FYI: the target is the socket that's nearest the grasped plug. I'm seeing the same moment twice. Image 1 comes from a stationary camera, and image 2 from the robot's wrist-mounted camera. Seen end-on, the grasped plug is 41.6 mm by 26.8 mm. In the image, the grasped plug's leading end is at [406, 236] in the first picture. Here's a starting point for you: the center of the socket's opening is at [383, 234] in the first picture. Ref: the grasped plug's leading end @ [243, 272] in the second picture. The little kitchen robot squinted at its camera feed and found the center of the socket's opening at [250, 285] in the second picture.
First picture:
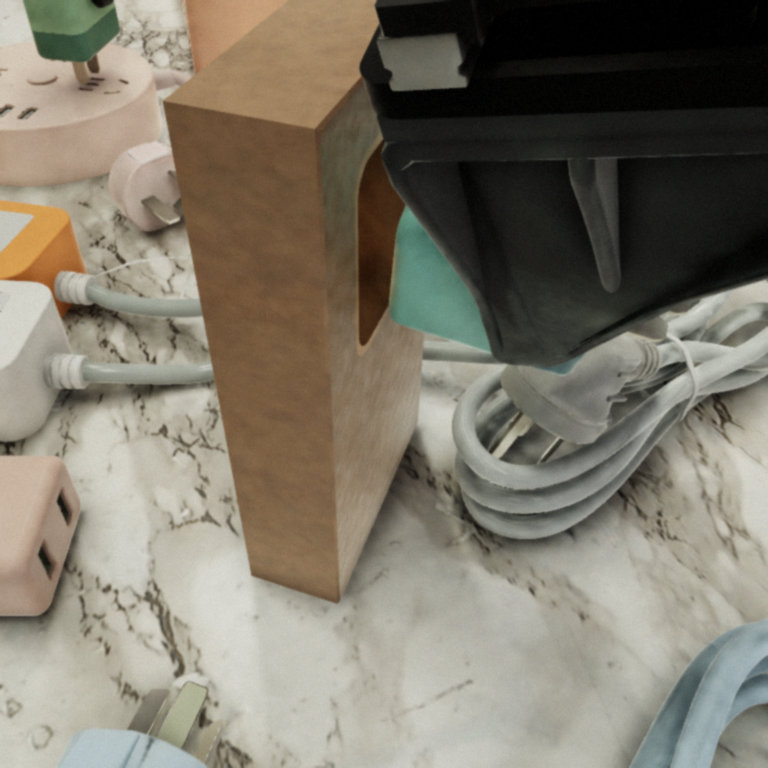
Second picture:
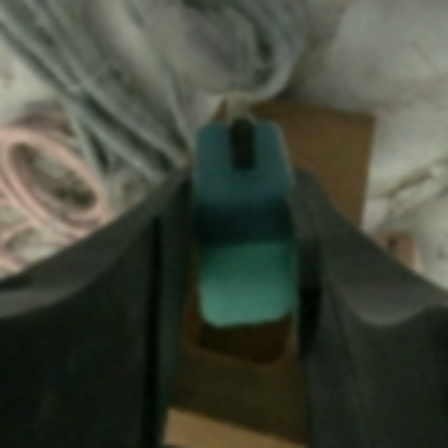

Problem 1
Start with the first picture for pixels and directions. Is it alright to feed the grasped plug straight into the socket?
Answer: No. Tilt the grasped plug's rear end 5° toward the top of the picture and 7° nearer to the camera, pivoting on its leading end. Twist it 21° clockwise, as seen from its rear end. Shift the grasped plug 2.7 mm nearer to the camera. Then guide it straight in.
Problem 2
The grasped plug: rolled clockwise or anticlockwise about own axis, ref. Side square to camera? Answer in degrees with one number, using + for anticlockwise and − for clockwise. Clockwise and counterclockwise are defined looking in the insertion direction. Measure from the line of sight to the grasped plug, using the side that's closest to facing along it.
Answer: -33
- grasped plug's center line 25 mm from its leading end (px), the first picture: [513, 269]
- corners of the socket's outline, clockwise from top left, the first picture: [410, 101], [403, 278], [359, 358], [357, 173]
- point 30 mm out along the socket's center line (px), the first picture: [516, 262]
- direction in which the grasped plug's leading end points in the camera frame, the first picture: [-0.95, -0.31, 0.08]
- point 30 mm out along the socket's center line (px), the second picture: [250, 225]
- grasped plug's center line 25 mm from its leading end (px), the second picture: [242, 212]
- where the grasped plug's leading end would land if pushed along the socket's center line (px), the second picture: [243, 280]
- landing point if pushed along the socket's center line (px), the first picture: [387, 232]
